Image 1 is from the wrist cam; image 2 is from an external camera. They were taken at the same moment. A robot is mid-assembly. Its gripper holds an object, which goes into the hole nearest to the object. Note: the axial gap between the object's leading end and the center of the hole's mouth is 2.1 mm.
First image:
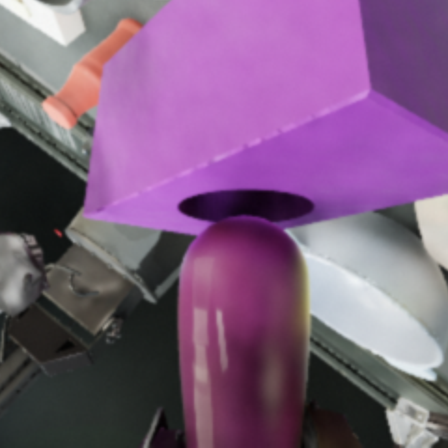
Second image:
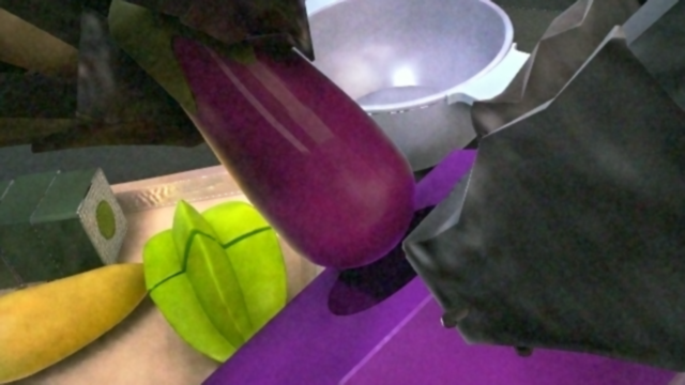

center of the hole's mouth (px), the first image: (245, 209)
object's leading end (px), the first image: (244, 218)
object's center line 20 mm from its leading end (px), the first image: (244, 300)
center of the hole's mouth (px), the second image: (390, 257)
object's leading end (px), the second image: (388, 244)
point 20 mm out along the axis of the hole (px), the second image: (332, 188)
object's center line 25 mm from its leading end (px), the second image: (312, 162)
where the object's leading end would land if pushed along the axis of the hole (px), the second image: (393, 251)
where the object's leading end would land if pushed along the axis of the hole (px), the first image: (244, 210)

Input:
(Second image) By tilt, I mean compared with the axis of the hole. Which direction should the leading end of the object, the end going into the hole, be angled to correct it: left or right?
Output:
left

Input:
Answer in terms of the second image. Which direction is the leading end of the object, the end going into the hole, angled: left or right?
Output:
right

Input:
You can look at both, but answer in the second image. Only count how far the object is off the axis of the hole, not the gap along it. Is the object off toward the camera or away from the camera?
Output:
away from the camera

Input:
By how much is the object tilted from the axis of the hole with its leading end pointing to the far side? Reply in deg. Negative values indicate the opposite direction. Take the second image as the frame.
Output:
5

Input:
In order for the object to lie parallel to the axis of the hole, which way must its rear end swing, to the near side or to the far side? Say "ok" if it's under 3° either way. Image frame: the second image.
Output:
far side
